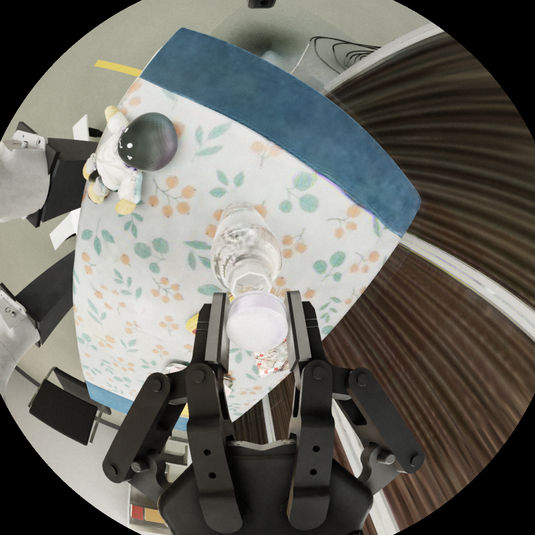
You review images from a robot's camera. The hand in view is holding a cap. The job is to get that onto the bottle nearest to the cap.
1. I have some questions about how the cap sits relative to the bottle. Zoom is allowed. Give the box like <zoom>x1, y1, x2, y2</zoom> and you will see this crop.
<zoom>210, 250, 310, 350</zoom>
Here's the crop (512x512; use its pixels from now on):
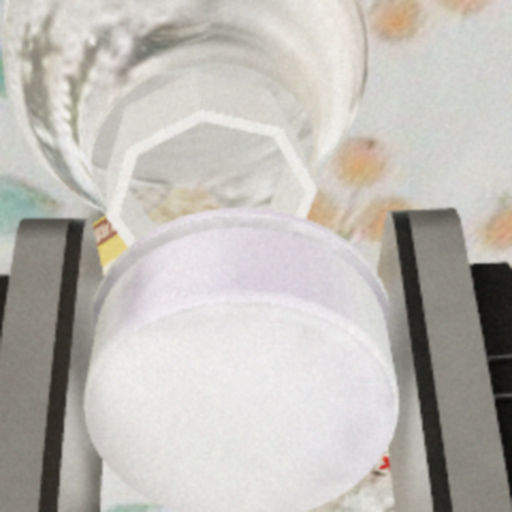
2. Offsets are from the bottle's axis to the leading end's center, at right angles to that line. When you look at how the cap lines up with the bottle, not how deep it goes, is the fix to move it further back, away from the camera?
No
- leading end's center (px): (241, 333)
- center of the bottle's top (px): (212, 204)
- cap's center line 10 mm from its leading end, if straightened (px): (253, 397)
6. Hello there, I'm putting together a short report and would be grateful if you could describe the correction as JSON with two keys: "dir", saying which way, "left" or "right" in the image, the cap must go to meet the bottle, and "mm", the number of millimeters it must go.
{"dir": "left", "mm": 1}
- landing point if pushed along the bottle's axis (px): (219, 214)
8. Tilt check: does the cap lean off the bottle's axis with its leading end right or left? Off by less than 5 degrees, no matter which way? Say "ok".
right
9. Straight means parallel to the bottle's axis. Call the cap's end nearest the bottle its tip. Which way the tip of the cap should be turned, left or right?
It should be turned to the left.
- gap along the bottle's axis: 2.3 cm
